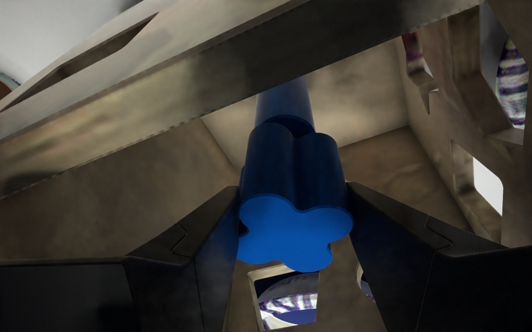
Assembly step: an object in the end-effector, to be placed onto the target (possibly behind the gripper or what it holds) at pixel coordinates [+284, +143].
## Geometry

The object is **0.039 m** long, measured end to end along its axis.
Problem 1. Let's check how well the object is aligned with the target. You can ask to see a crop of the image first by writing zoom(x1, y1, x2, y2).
zoom(200, 60, 410, 270)
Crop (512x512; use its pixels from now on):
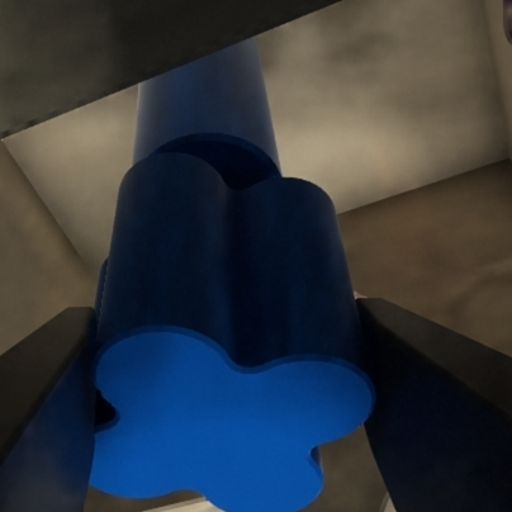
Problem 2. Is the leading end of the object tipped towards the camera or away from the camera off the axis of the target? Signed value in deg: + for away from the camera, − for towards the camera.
1
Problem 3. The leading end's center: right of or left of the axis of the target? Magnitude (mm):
Right, 1 mm
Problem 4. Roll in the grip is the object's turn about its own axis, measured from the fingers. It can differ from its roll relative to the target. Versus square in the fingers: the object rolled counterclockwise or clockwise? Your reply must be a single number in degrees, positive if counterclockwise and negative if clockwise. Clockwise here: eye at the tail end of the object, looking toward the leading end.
-14
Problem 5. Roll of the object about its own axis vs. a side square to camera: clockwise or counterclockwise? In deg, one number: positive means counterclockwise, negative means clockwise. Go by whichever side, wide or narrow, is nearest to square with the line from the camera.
-16
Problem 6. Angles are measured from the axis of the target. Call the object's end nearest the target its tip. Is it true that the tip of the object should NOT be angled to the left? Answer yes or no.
no
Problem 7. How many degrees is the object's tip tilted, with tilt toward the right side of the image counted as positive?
2°
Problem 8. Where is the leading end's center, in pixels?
(212, 250)
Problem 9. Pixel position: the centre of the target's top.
(207, 203)
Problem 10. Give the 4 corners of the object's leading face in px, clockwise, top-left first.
(130, 139), (352, 187), (280, 340), (92, 304)
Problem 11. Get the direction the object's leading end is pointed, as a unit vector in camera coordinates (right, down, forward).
[0.04, -0.64, 0.77]
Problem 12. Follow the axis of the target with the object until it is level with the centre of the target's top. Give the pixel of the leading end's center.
(210, 205)
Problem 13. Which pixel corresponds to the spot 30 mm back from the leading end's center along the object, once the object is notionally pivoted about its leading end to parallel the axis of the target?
(220, 383)
